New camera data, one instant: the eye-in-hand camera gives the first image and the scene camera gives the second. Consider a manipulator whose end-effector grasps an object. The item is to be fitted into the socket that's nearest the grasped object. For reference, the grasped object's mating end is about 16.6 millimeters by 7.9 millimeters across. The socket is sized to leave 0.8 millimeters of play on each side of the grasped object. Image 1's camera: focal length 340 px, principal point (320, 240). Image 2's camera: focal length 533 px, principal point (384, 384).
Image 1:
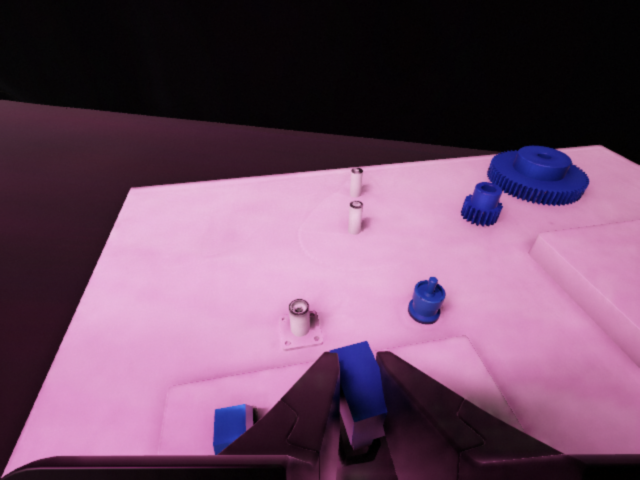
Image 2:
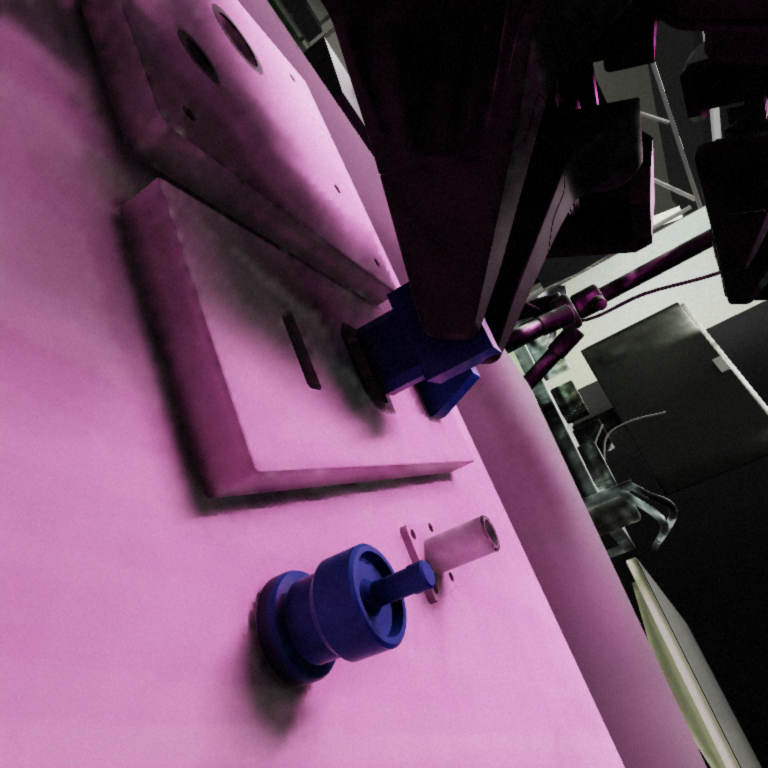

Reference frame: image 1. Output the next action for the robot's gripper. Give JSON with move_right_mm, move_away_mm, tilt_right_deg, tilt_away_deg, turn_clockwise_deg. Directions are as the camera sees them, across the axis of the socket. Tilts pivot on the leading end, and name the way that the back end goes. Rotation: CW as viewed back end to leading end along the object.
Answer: {"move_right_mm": -0.5, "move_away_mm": -0.5, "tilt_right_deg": 1, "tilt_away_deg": 0, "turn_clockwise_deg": 5}
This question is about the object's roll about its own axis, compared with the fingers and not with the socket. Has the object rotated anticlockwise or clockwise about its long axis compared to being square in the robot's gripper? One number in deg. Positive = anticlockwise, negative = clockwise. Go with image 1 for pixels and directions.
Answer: 16
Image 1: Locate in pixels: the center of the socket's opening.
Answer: (353, 423)
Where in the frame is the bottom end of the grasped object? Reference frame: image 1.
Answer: (356, 419)
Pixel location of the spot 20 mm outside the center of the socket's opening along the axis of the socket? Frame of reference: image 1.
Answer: (358, 394)
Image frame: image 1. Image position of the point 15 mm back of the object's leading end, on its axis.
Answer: (358, 397)
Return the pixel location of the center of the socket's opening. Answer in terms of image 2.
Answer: (365, 366)
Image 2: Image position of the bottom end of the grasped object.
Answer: (373, 362)
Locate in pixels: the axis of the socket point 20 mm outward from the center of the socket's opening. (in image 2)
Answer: (440, 324)
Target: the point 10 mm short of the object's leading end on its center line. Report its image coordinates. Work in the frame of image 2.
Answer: (410, 342)
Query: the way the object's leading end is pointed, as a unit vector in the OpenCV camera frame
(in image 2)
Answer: [-0.85, 0.44, 0.30]
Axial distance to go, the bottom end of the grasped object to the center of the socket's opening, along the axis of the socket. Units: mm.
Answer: 2 mm
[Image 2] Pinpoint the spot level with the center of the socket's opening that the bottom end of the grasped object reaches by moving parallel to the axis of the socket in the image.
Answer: (365, 367)
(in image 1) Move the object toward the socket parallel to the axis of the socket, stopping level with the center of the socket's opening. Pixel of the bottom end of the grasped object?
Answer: (355, 422)
